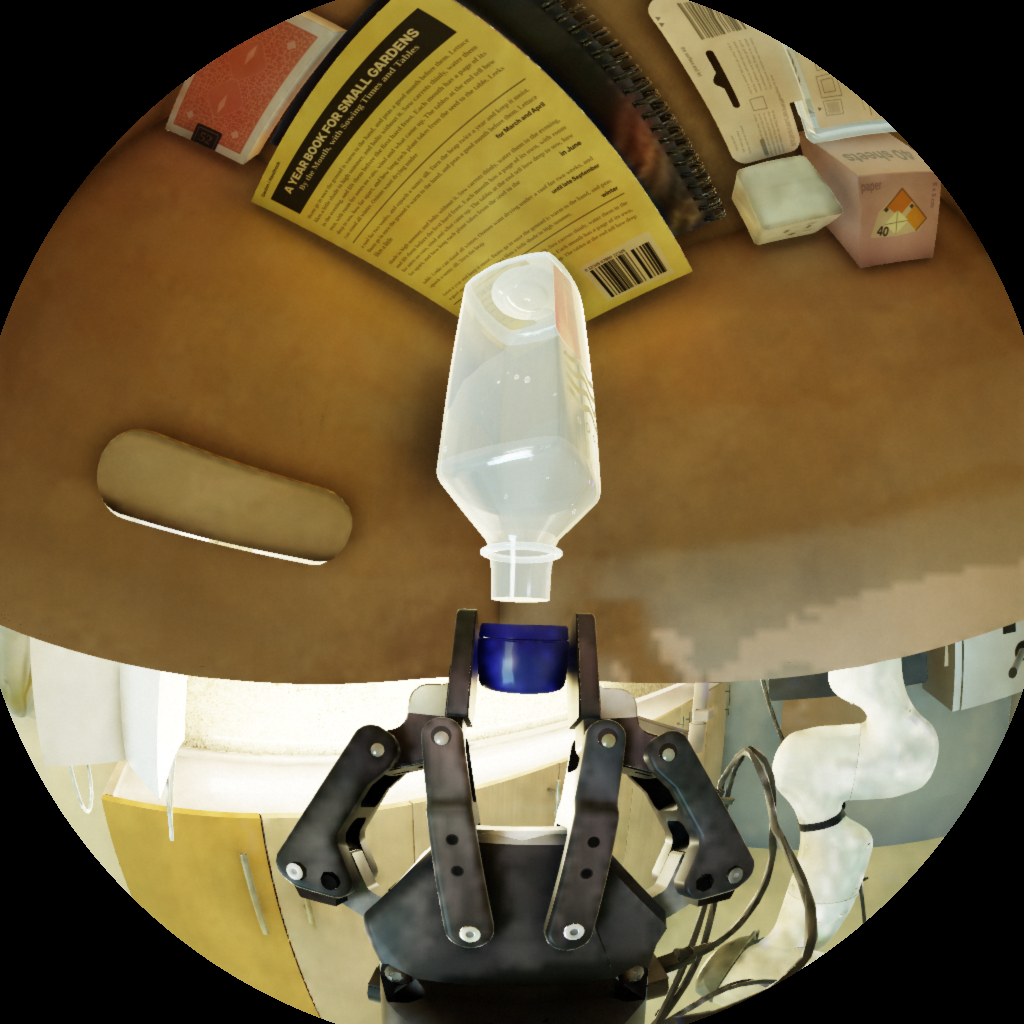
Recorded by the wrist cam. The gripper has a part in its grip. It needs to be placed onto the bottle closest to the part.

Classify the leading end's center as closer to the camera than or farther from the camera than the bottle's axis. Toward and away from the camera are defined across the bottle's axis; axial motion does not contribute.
Closer
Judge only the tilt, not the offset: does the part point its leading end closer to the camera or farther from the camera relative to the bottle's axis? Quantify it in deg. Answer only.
0.7 deg closer
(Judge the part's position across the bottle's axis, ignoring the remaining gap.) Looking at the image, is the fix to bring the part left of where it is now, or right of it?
The fix is to bring it left.
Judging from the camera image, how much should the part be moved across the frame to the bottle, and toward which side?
2 mm toward the left
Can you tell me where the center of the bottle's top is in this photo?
(520, 600)
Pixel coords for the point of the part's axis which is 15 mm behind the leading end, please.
(522, 667)
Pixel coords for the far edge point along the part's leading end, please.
(523, 625)
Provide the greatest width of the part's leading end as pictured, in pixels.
87
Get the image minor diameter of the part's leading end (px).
2
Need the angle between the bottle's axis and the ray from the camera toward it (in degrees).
85.0
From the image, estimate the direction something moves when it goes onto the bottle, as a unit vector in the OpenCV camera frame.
[0.03, -0.95, 0.32]
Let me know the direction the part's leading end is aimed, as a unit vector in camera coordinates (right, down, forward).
[0.04, -0.95, 0.30]
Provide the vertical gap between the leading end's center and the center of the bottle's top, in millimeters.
10
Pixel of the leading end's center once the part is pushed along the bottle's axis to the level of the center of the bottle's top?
(525, 596)
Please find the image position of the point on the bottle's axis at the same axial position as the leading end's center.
(519, 625)
